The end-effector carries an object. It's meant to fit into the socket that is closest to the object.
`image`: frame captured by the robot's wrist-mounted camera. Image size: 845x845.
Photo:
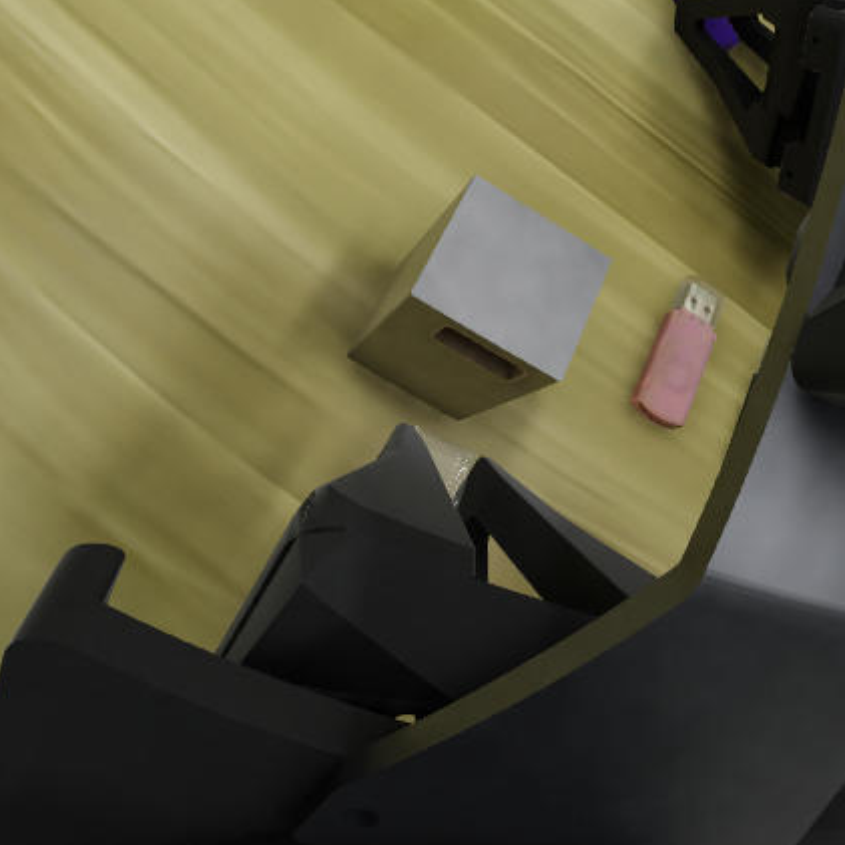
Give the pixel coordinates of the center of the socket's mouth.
(478, 354)
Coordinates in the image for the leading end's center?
(439, 440)
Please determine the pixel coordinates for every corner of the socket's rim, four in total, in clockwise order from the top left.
(431, 337), (447, 325), (527, 371), (507, 381)
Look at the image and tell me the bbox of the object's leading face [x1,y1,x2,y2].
[397, 423, 480, 456]
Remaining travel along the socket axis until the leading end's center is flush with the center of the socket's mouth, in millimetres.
21.0 mm
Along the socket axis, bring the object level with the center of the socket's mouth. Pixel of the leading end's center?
(479, 358)
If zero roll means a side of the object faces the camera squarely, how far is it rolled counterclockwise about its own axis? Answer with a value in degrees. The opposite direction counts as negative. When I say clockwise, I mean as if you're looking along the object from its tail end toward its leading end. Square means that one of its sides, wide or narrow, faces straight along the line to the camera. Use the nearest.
-23
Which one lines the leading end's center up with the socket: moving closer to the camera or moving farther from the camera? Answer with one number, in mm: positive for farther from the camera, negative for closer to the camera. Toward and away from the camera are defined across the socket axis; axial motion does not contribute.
-2.0
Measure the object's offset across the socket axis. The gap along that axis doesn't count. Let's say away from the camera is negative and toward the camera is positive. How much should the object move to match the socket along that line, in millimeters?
+2.0 mm
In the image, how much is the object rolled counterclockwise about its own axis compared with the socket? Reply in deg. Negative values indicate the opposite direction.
-8
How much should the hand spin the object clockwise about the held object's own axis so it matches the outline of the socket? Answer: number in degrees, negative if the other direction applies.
-8
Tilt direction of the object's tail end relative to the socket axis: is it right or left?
Right
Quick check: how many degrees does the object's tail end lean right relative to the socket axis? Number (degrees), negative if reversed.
7
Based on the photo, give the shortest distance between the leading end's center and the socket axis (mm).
2.1 mm
